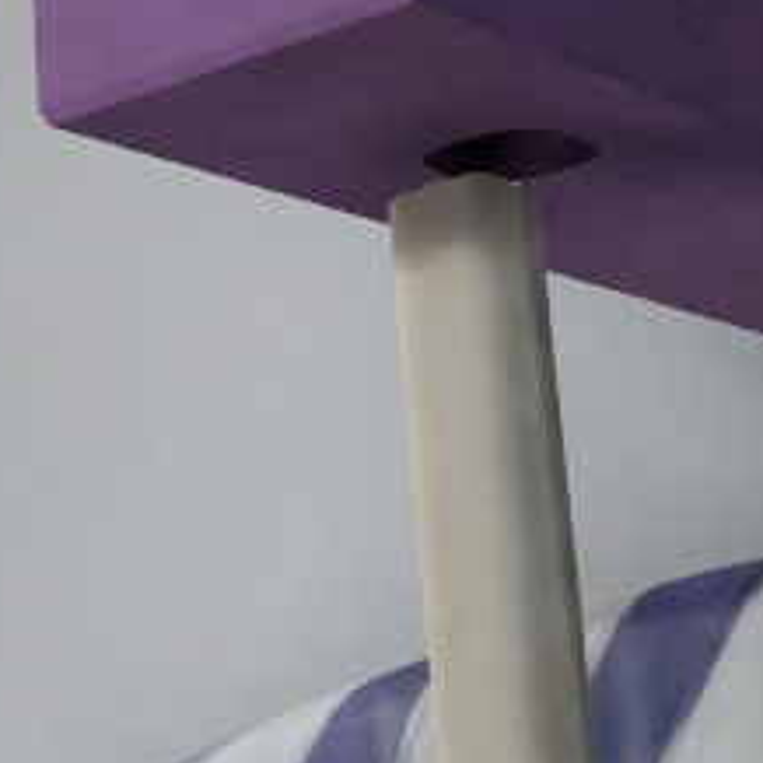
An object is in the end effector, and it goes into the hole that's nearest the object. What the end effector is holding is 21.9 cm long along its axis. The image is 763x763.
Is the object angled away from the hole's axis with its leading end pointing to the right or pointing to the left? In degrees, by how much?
1° left

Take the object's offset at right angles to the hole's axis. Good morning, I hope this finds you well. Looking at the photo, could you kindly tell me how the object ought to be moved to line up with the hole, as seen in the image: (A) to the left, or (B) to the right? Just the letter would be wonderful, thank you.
B

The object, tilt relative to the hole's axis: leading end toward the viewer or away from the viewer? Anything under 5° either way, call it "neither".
neither

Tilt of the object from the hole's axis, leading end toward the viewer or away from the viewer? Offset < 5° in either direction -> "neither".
neither

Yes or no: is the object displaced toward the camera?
Yes

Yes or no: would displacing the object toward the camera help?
No
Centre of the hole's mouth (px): (510, 156)
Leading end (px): (462, 195)
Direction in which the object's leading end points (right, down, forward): [-0.10, -0.95, 0.30]
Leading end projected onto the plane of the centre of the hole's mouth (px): (457, 134)
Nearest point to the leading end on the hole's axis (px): (515, 215)
